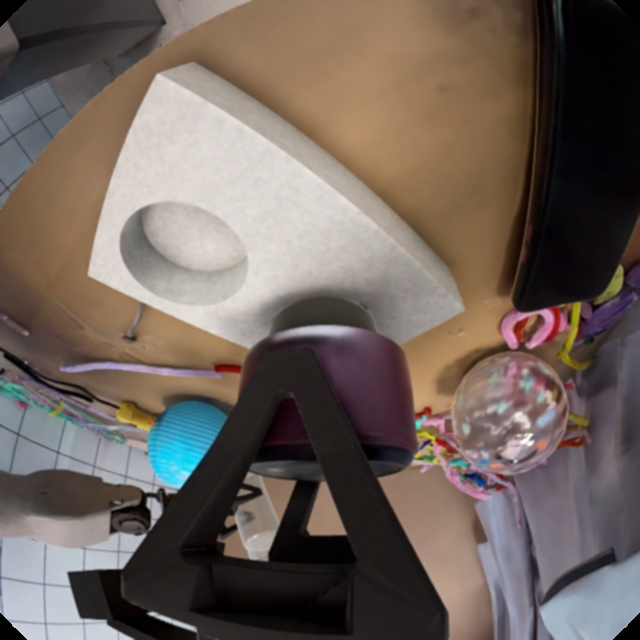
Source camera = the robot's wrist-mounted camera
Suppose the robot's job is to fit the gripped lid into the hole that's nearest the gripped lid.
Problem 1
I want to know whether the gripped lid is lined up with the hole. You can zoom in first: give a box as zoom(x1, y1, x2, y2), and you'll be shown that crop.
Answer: zoom(220, 180, 440, 400)
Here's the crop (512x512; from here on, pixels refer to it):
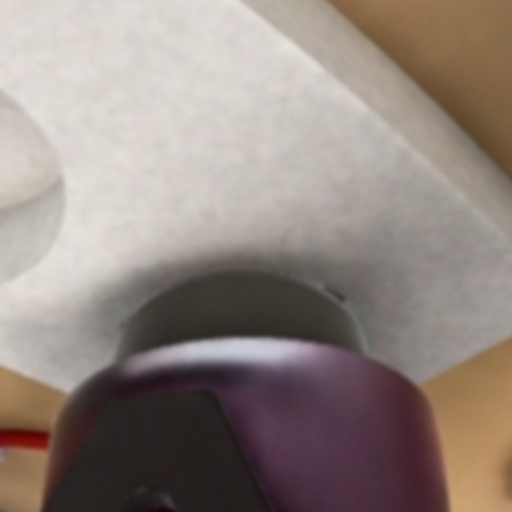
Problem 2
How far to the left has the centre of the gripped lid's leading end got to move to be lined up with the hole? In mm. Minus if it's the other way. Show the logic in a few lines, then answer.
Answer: Leading end at (239, 342), hole at (243, 358)
Gap along the axis ≈ 3.1 mm
Pushed straight in, it lands at (239, 329)
Its miss has a component of 2.9 px to the left
Scale that way ≈ 4.87 px/mm
Offset = 2.9 / 4.87 = 0.6 mm
So: -0.6
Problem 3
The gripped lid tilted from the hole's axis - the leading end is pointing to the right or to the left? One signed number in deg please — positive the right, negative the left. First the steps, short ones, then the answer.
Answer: Leading end at (239, 342)
20 mm back along its center line: (240, 432)
If it were straight, that would be at (241, 432)
The difference has a component of 1.8 px to the left
At about 5.52 px/mm, that's 1.8 / 5.52 = 0.3 mm
Its back end leans asin(0.3 / 20) = 1° that way, so its leading end points to the right
So: 1
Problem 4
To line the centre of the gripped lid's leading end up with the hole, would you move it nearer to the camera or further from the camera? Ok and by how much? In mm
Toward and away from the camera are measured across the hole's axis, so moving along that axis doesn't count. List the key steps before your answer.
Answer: Leading end at (239, 342), hole at (243, 358)
Gap along the axis ≈ 3.1 mm
Pushed straight in, it lands at (239, 329)
Its miss has a component of 28.7 px nearer to the camera
Scale that way ≈ 2.81 px/mm
Offset = 28.7 / 2.81 = 10.2 mm
So: 10.2 mm further
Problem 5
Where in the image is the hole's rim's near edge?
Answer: (241, 271)
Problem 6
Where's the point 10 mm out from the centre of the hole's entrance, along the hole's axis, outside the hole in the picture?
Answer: (244, 398)
